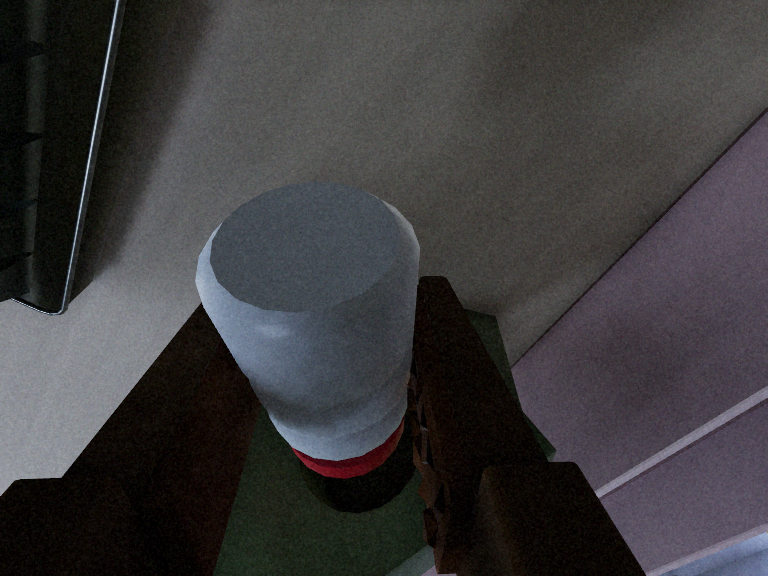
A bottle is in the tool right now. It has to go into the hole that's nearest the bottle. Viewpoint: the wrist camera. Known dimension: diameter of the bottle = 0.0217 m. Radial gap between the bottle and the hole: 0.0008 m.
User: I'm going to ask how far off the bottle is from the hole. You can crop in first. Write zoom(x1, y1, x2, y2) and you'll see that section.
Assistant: zoom(70, 80, 500, 510)
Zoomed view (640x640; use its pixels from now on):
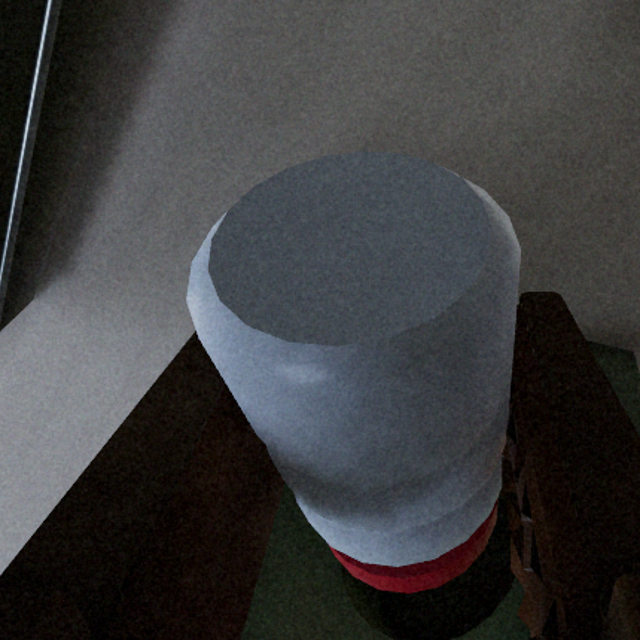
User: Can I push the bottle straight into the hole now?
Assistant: Not yet. Tilt the bottle's rear end 12° left, pivoting on its leading end. Shift the bottle 1 mm right and 3 mm toward the bottom of the picture. Then guide it straight in.
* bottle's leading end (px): [411, 502]
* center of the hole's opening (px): [429, 537]
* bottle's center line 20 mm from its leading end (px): [393, 420]
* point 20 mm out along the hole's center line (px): [376, 473]
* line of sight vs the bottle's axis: 23°
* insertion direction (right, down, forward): [0.22, 0.61, 0.76]
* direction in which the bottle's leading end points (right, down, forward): [0.02, 0.64, 0.76]
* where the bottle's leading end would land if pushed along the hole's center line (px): [422, 516]
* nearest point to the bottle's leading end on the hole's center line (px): [419, 524]
